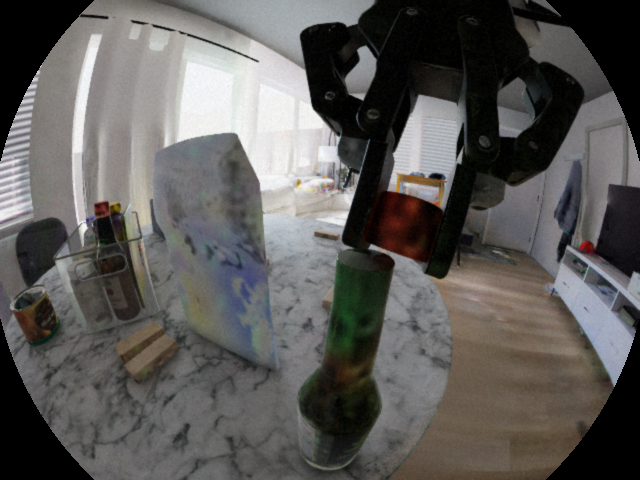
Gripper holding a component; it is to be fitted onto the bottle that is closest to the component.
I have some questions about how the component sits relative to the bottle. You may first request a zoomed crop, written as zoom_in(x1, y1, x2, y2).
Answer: zoom_in(270, 140, 480, 350)
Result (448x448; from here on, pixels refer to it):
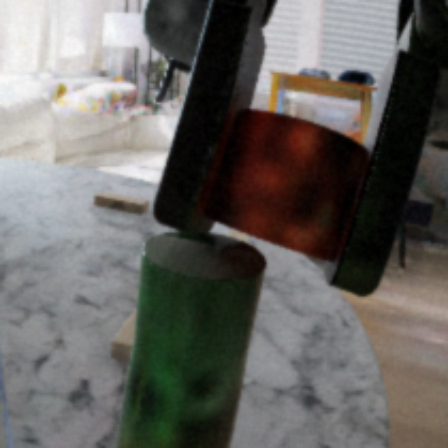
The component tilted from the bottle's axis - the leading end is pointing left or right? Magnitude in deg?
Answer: left, 10°
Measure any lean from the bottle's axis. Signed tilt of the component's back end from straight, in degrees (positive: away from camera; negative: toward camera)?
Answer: +15°
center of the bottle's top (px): [204, 252]
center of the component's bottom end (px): [272, 237]
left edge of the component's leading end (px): [202, 214]
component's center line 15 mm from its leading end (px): [299, 151]
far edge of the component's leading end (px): [266, 231]
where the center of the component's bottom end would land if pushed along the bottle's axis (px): [268, 259]
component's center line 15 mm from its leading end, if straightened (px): [285, 148]
